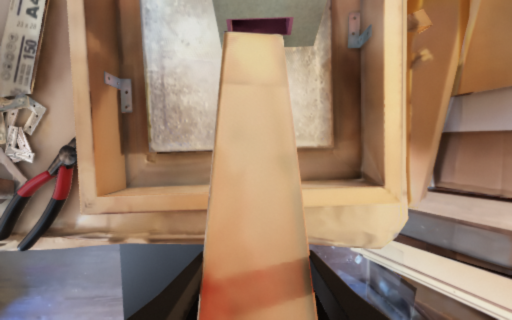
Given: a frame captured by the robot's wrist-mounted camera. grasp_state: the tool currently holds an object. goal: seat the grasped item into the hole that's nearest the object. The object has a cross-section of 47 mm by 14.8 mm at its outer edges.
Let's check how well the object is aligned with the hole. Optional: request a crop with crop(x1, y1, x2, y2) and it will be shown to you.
crop(110, 0, 420, 310)
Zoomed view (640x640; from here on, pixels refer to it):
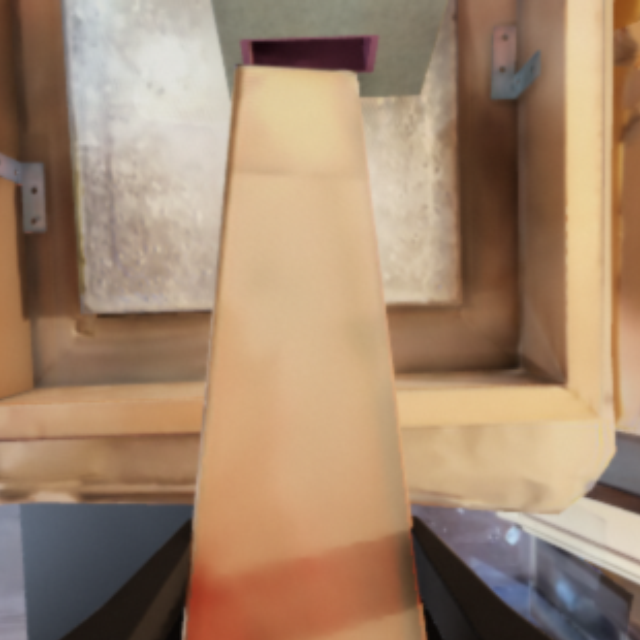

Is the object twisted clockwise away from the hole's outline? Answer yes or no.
Yes

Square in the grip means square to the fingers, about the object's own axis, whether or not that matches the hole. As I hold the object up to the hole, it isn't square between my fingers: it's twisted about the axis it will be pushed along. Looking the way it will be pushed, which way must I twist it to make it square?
Counterclockwise

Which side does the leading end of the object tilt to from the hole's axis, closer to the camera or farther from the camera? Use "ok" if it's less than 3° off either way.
Farther

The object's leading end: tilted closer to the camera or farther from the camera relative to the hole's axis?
Farther
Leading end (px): (295, 84)
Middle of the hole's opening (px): (309, 56)
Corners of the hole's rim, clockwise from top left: (247, 41), (371, 37), (366, 70), (252, 74)
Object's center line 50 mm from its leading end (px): (297, 167)
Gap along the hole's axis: 12.2 mm
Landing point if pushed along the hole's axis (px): (294, 60)
